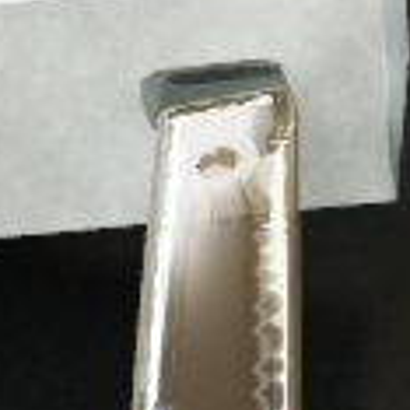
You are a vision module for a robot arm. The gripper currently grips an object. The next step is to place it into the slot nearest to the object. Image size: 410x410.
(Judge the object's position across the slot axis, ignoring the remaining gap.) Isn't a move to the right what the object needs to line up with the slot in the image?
No

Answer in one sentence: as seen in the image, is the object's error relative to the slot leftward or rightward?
Its error is rightward.

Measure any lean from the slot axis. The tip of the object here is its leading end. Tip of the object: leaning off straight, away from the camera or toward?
Toward

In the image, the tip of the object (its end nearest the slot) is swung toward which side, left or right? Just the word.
left

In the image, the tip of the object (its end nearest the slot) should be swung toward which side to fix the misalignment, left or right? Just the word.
right
